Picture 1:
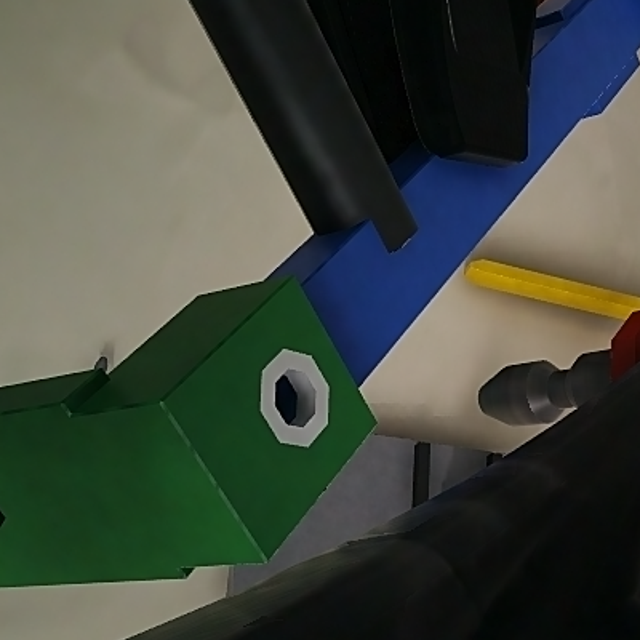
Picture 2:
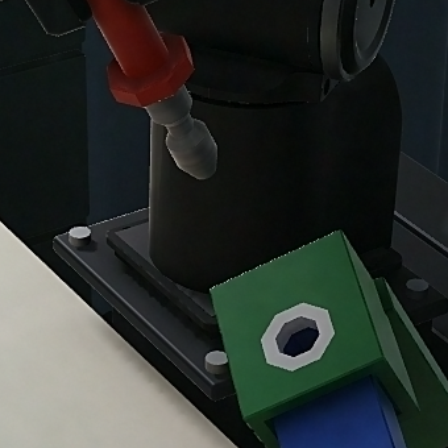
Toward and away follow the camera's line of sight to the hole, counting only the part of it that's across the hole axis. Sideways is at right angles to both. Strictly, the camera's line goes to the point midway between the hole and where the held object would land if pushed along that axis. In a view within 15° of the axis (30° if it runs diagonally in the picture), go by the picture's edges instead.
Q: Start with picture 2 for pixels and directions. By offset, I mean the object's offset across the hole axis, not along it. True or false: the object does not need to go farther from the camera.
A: True
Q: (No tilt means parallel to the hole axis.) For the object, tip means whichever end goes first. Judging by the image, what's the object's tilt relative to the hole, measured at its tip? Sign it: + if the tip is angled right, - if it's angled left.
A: -5.0°
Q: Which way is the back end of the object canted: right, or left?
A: It's canted right.
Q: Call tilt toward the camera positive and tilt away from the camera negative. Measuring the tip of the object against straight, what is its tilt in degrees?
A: +3.9°
